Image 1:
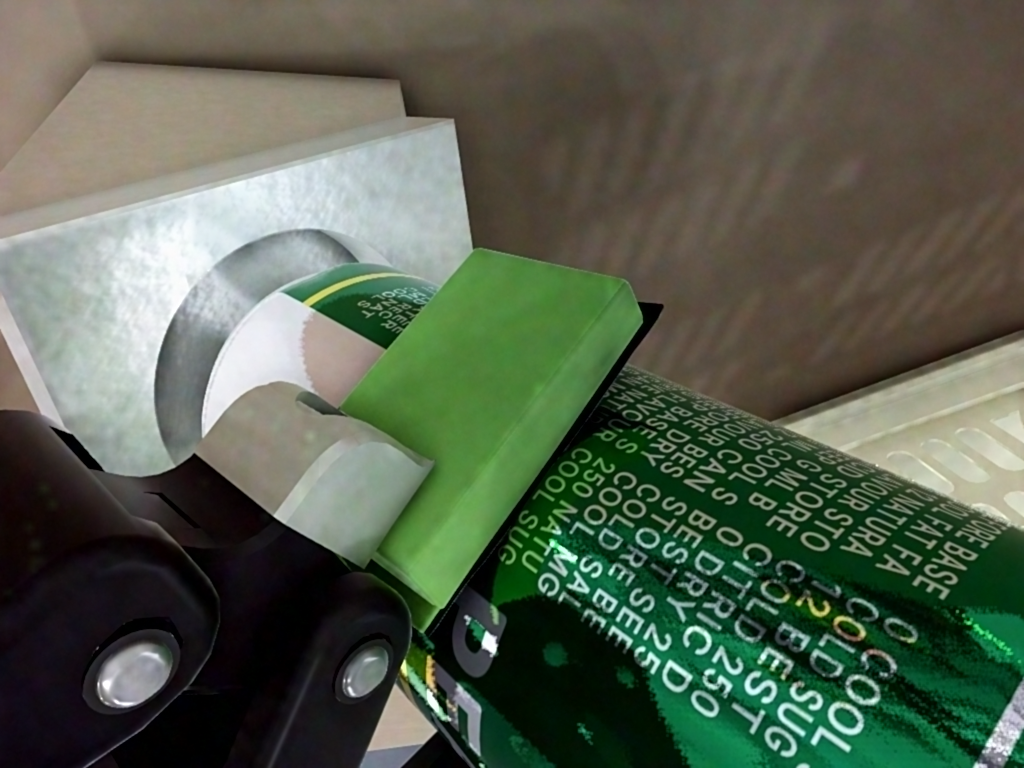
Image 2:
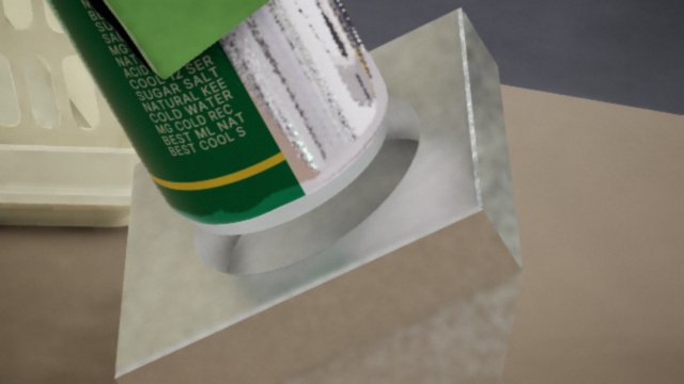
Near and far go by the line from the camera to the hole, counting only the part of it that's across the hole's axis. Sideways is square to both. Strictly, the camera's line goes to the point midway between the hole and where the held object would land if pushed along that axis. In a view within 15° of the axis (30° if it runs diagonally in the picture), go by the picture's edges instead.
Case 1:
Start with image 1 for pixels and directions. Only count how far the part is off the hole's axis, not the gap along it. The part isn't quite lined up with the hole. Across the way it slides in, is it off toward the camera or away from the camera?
away
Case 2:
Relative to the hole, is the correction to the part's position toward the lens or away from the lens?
Toward the lens
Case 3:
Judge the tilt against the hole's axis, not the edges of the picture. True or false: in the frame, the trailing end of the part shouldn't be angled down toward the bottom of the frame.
True
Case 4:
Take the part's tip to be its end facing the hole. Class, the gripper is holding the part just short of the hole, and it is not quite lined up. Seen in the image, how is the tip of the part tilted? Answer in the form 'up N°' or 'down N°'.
up 5°
